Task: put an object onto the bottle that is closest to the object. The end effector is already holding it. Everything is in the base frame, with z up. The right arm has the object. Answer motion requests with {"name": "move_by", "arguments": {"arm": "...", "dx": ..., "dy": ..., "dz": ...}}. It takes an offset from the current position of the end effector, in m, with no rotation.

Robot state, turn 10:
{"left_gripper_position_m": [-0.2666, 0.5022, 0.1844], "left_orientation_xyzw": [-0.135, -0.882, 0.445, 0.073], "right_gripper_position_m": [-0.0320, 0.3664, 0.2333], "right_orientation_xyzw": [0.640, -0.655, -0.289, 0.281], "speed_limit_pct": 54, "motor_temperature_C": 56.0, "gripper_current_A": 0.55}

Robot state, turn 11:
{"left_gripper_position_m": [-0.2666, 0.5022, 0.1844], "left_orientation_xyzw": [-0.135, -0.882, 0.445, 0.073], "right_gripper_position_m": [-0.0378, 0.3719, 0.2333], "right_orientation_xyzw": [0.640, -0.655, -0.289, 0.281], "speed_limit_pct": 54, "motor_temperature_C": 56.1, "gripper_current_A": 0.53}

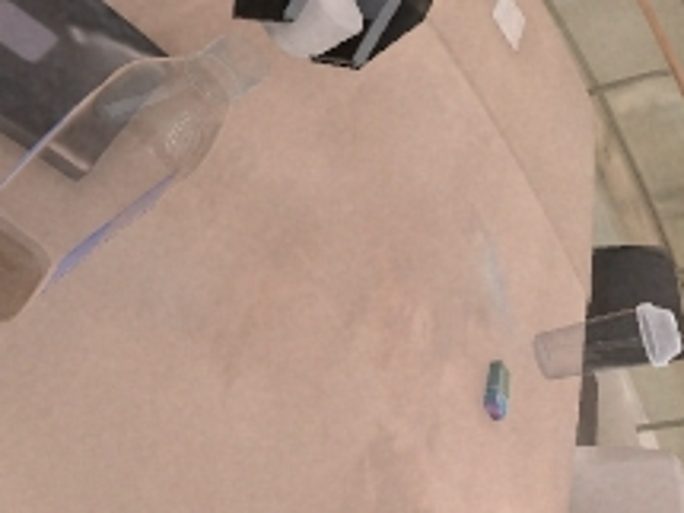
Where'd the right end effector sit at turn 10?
[-0.0320, 0.3664, 0.2333]
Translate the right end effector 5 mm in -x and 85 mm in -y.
{"name": "move_by", "arguments": {"arm": "right", "dx": -0.0050, "dy": -0.0850, "dz": 0.0000}}
